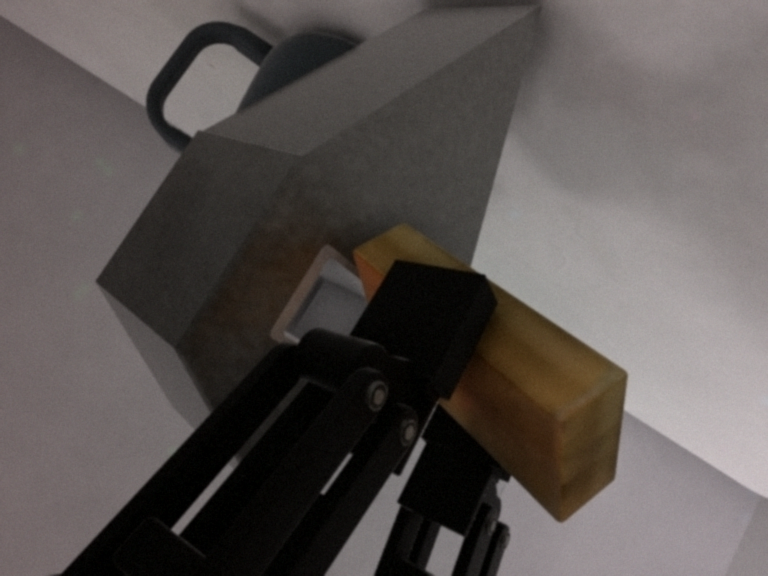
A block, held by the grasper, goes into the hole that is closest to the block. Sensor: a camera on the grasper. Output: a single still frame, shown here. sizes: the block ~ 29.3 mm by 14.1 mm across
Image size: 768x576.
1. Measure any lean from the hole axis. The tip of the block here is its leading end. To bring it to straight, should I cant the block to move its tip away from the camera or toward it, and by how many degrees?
Tip toward the camera, 5°

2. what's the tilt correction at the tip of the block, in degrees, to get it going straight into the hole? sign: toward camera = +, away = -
+5°

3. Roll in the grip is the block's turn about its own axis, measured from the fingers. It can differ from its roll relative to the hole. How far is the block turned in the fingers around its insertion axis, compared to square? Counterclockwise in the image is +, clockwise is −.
-15°

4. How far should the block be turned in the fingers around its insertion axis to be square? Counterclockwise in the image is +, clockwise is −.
15°

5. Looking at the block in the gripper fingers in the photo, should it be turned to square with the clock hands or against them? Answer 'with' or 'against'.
against

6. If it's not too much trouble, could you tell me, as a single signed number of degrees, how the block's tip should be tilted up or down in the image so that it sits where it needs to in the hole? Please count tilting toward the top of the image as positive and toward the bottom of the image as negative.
-12°

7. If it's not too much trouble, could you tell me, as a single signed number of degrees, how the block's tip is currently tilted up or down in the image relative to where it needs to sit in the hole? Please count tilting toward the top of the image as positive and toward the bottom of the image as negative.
+12°

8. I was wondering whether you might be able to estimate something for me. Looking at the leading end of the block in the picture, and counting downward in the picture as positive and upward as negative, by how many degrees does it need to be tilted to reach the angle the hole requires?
+12°

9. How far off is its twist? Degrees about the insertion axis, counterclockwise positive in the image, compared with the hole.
-28

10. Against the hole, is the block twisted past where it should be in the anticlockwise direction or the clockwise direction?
clockwise

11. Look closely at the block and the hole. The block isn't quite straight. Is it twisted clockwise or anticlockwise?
clockwise

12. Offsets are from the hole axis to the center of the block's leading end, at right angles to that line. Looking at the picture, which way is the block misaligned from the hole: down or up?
Up

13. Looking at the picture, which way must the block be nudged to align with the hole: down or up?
Down

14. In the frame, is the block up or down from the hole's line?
It's up from the line in the frame.
